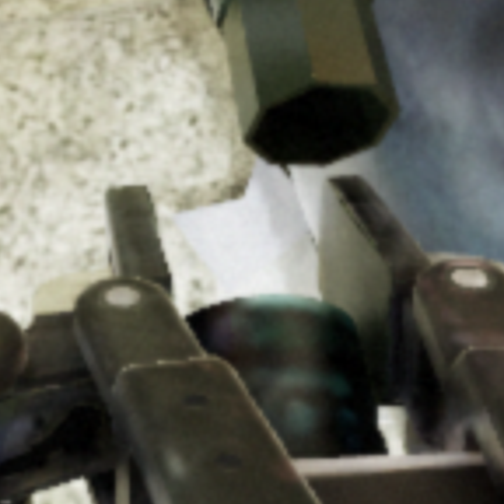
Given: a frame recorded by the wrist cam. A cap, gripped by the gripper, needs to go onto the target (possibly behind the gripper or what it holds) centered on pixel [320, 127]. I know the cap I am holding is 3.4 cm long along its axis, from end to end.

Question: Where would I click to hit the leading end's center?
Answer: (255, 349)
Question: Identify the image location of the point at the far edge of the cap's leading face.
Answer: (268, 394)
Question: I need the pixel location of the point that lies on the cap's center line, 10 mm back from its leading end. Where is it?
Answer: (266, 409)
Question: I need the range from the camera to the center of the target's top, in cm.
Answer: 17.0 cm
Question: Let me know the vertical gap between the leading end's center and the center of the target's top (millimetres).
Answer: 34.7 mm
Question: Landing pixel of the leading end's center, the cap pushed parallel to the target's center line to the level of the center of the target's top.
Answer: (224, 158)
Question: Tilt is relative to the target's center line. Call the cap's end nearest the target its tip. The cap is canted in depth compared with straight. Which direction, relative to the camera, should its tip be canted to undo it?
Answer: Toward the camera
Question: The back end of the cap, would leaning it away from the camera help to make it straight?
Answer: Yes
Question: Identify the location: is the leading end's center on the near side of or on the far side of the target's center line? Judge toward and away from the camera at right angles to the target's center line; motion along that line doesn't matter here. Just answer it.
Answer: far side
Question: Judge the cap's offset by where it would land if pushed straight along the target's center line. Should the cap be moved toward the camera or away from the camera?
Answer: toward the camera
